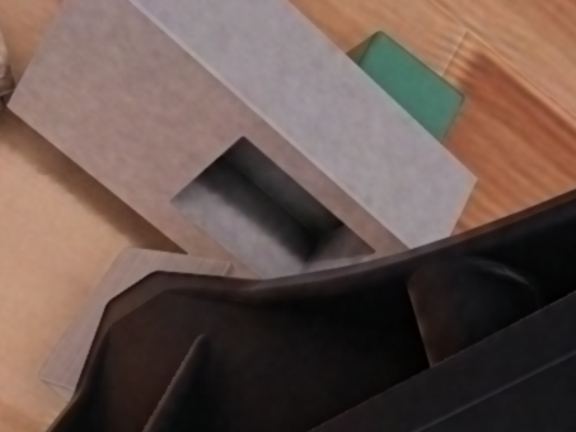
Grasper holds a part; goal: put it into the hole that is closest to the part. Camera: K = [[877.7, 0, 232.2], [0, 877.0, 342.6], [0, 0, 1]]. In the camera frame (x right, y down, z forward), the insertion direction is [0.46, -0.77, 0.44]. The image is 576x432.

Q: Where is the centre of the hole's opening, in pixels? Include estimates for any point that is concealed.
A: [266, 225]
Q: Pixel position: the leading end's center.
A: [221, 302]
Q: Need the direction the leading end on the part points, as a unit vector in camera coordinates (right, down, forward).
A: [0.50, -0.82, 0.29]
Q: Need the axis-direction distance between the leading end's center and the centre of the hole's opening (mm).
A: 20.8
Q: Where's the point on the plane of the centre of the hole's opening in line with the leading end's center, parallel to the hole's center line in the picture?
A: [271, 221]
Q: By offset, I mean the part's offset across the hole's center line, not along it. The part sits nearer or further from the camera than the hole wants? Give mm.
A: Nearer, 2.0 mm.
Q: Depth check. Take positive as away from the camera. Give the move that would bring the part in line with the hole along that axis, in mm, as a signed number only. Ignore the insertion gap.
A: +2.0
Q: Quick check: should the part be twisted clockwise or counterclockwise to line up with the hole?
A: counterclockwise
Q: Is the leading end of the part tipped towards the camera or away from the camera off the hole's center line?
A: Towards
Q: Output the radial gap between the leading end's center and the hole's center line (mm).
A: 2.0
